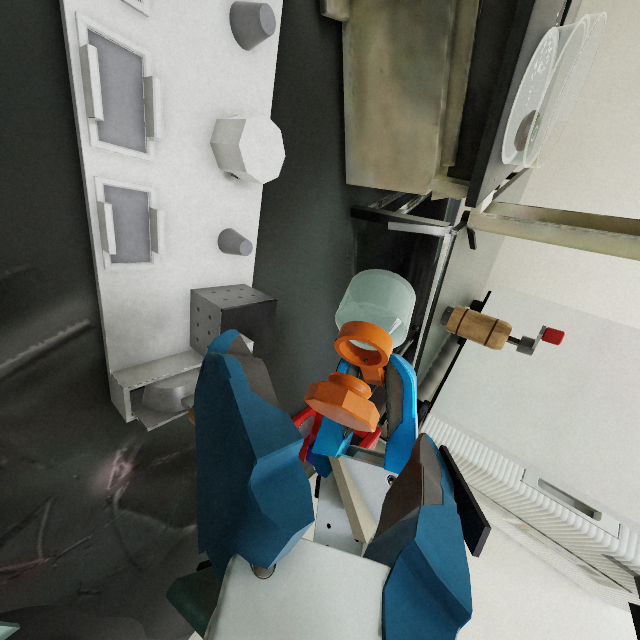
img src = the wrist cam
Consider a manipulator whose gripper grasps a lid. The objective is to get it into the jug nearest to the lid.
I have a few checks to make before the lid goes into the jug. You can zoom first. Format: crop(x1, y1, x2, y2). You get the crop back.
crop(290, 310, 410, 430)
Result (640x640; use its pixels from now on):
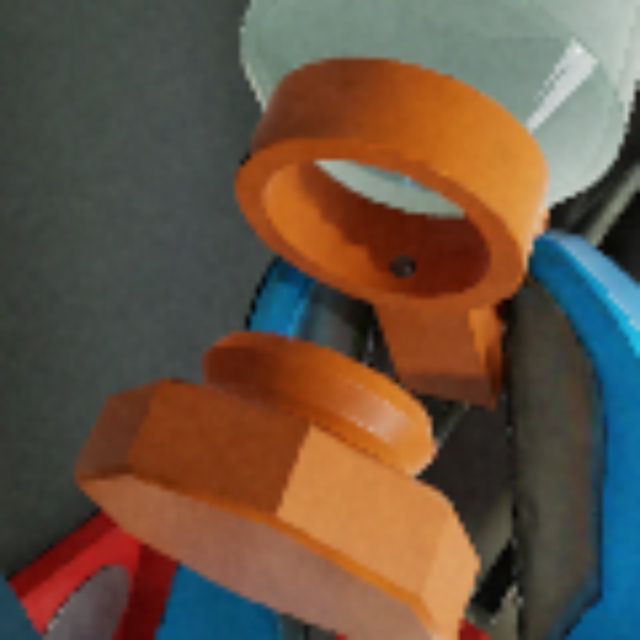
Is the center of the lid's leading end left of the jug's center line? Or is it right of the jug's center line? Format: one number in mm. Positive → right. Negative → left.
+0.5
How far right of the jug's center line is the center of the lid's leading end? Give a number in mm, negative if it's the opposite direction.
+0.5
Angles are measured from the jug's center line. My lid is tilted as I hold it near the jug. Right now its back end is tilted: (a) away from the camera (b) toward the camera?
a
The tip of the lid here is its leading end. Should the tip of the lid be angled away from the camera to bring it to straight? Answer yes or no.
yes
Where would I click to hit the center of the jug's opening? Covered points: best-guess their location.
[374, 231]
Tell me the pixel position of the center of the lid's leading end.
[323, 386]
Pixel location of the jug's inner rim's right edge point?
[488, 273]
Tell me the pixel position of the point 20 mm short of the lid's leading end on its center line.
[263, 541]
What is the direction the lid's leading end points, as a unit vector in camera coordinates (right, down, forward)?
[0.40, -0.79, 0.46]
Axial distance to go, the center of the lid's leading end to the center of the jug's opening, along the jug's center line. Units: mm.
24.3 mm
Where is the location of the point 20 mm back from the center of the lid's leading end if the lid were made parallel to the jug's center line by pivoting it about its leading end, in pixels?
[269, 539]
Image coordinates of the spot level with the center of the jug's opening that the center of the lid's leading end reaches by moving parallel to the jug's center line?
[380, 225]
